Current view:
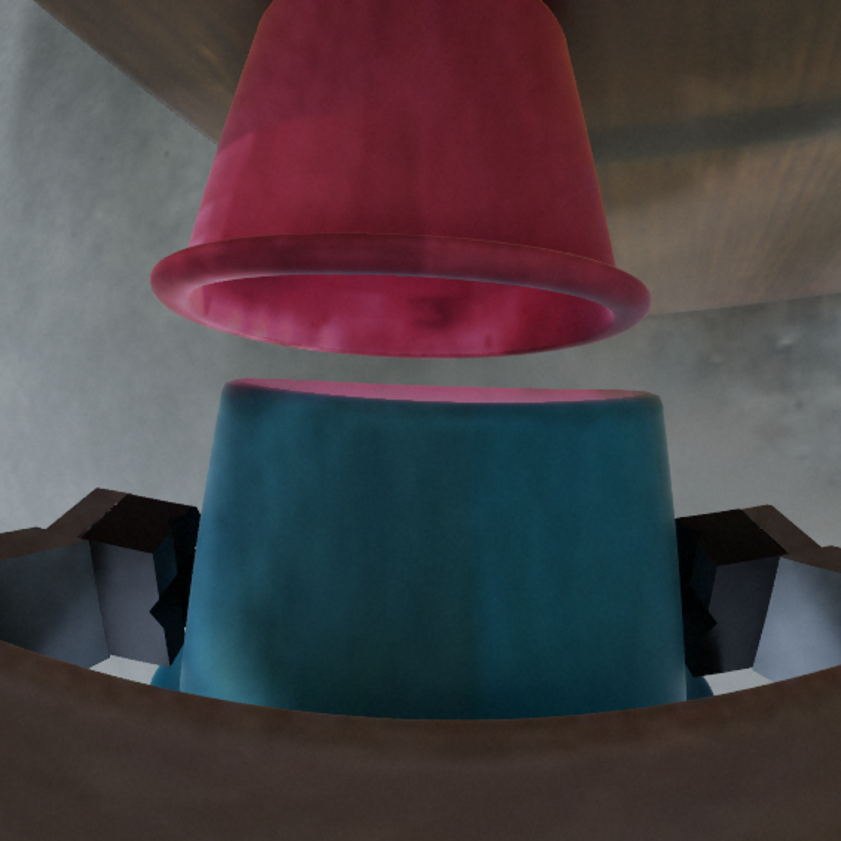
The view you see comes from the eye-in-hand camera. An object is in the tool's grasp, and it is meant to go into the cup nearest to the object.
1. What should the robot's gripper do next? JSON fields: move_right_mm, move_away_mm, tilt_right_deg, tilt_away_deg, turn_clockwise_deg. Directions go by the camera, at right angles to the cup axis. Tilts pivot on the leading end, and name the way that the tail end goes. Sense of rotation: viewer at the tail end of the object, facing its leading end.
{"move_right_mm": -6.2, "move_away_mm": 6.2, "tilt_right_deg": 1, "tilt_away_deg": -7, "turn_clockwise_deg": 0}
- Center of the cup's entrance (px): (398, 328)
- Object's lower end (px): (442, 391)
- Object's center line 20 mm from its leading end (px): (437, 537)
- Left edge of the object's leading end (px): (231, 377)
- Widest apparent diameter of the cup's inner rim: 421 px
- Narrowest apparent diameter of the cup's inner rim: 78 px
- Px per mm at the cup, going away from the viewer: 1.2
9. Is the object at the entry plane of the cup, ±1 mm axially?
No
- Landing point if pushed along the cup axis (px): (443, 321)
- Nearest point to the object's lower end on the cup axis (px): (396, 393)
